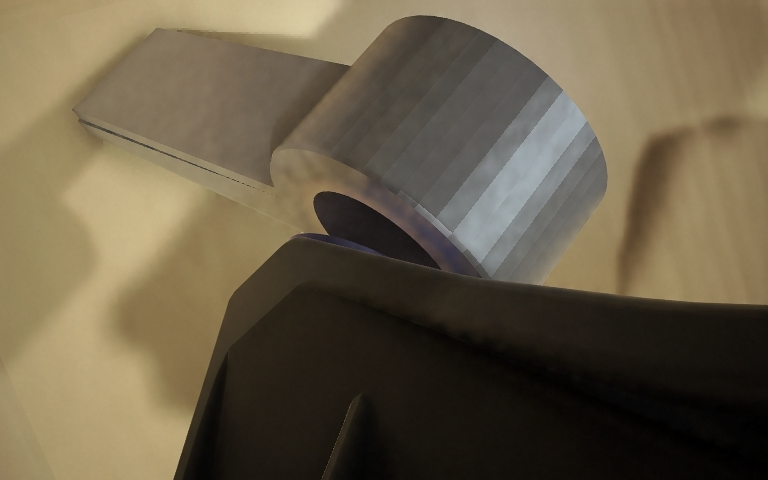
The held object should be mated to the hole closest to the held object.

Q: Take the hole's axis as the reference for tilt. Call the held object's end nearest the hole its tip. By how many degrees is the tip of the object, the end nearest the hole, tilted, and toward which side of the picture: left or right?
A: 15.0° to the left
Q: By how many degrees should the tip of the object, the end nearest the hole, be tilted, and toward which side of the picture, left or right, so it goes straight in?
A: 15.0° to the right
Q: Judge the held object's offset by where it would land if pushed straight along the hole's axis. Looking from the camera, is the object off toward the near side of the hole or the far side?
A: Near side
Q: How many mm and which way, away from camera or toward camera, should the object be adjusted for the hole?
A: 3 mm away from the camera.
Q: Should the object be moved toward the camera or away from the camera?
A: away from the camera
